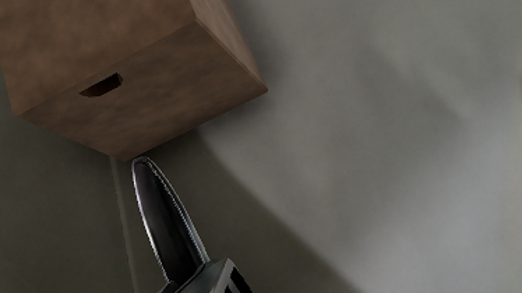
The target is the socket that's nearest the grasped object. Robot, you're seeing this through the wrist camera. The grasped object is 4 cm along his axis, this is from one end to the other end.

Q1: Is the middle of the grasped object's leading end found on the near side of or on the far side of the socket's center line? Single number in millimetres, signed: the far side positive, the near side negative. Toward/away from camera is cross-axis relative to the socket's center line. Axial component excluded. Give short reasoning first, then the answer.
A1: Leading end at [142, 158], socket at [103, 87]
Gap along the axis ≈ 19.2 mm
Pushed straight in, it lands at [109, 61]
Its miss has a component of 22.1 px to the near side
Scale that way ≈ 2.51 px/mm
Offset = 22.1 / 2.51 = 8.8 mm
Answer: -8.8
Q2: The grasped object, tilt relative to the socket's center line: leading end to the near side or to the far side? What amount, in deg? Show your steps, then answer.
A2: Leading end at [142, 158]
10 mm back along its center line: [166, 215]
If it were straight, that would be at [160, 215]
The difference has a component of 2.0 px to the far side
At about 1.65 px/mm, that's 2.0 / 1.65 = 1.2 mm
Its tail end leans asin(1.2 / 10) = 7° that way, so its leading end points to the near side
Answer: 7 deg to the near side
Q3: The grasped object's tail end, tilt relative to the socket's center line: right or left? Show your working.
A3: Leading end at [142, 158]
10 mm back along its center line: [166, 215]
If it were straight, that would be at [160, 215]
The difference has a component of 5.6 px right
At about 6.29 px/mm, that's 5.6 / 6.29 = 0.9 mm
Its tail end leans asin(0.9 / 10) = 5° that way, so its leading end points left
Answer: Right
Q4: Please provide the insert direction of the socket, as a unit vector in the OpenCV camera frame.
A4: [-0.30, -0.84, 0.46]
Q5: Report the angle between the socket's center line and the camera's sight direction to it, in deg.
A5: 63
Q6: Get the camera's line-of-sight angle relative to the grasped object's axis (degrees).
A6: 77
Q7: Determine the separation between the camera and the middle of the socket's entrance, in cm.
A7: 12.9 cm
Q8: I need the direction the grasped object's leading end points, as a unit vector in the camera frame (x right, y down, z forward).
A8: [-0.39, -0.85, 0.34]
